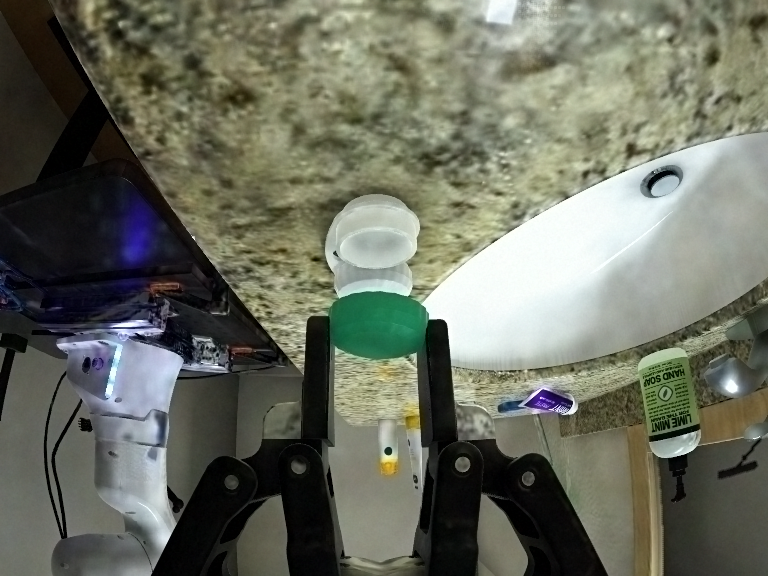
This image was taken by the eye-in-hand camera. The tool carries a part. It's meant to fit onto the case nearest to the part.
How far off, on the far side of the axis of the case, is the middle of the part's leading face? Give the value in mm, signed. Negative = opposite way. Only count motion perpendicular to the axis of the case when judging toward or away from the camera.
4.1

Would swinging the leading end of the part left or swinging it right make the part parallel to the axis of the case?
left

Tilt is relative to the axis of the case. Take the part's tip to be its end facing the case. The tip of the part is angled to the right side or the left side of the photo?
It is angled to the right side.

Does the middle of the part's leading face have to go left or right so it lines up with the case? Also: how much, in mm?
0.1 mm left

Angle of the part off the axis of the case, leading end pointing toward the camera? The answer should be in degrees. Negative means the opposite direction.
-6

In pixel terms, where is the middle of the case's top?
(376,249)

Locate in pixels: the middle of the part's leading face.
(378,316)

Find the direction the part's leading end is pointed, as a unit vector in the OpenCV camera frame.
[0.04, -0.85, 0.52]

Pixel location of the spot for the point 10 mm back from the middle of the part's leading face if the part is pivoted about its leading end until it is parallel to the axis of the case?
(379,346)

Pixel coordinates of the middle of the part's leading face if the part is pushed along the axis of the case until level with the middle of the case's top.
(377,256)
